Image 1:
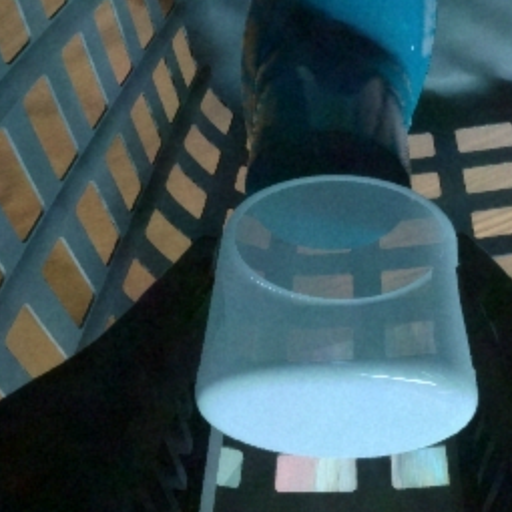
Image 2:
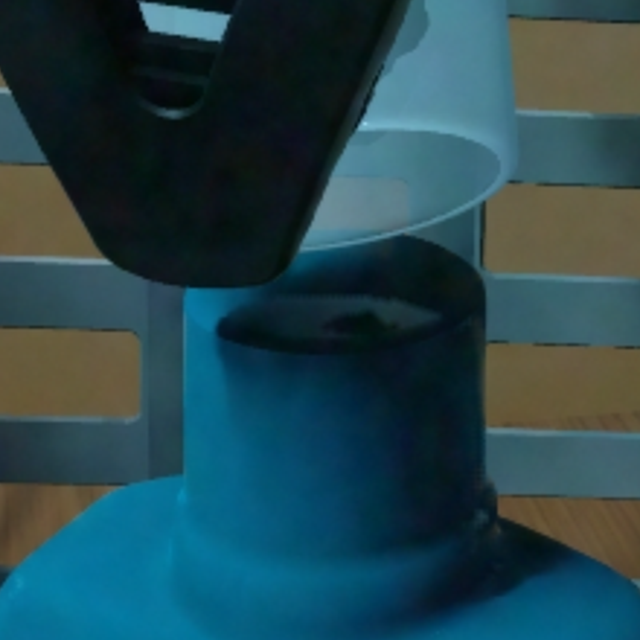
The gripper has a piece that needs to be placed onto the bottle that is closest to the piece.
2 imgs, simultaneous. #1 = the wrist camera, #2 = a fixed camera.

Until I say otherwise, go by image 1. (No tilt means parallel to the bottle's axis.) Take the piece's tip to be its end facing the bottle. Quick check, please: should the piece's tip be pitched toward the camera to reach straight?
No
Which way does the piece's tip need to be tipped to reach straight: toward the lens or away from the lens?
Away from the lens, by 7°.
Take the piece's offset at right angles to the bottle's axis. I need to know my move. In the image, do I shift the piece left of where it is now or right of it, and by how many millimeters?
Left of it, 1.9 mm
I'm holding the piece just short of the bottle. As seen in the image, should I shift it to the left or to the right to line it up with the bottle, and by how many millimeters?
To the left, 1.9 mm
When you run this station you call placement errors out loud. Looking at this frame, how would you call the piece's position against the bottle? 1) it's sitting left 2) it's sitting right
2
